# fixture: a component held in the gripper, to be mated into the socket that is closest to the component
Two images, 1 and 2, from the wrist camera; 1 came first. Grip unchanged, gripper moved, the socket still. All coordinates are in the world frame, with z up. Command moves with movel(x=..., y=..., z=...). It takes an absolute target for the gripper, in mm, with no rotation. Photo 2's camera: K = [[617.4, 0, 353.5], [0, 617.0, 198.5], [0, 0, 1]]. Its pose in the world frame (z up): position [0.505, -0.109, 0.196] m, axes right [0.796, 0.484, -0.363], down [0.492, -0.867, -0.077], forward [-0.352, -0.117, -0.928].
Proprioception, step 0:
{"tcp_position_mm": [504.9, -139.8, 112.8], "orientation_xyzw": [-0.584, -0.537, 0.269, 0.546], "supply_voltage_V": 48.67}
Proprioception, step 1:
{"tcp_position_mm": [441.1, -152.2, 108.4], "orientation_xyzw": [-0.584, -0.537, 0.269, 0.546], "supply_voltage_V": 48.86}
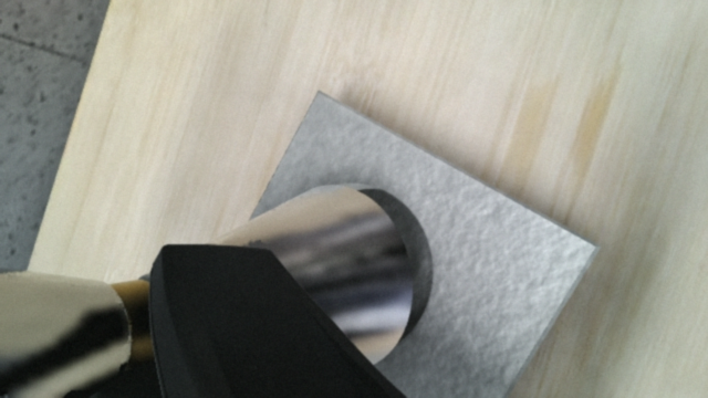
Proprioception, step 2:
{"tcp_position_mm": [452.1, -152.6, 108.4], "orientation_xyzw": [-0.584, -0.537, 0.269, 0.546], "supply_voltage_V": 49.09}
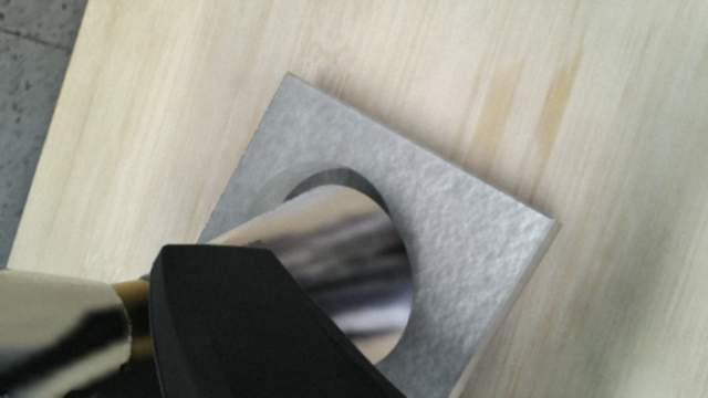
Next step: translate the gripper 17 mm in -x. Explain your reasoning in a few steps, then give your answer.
Now at [452.1, -152.6, 108.4]
Move by [-17.0, 0.0, 0.0]
x: 452.1 - 17.0 = 435.1
y: -152.6 + 0.0 = -152.6
z: 108.4 + 0.0 = 108.4
Answer: movel(x=435.1, y=-152.6, z=108.4)

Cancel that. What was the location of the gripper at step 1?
[441.1, -152.2, 108.4]
